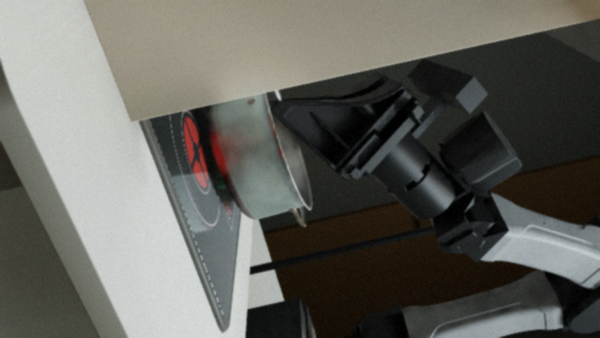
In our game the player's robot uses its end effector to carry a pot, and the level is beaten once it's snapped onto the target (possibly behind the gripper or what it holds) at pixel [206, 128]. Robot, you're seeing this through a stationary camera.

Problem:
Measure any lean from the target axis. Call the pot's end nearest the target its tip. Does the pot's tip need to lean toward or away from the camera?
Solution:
It needs to lean toward the camera.
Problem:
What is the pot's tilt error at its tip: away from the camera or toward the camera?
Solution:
The tip is off by 2.5° away from the camera.
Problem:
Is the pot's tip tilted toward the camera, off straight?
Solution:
No.
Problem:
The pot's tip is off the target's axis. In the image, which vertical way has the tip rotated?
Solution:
Down
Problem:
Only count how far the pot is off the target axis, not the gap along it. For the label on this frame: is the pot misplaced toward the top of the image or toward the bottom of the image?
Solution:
Bottom
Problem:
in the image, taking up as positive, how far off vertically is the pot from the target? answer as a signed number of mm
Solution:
-28 mm
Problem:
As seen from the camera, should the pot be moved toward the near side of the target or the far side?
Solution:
near
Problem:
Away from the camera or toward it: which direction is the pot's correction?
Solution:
Toward the camera.
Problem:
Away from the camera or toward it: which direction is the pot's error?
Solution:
Away from the camera.
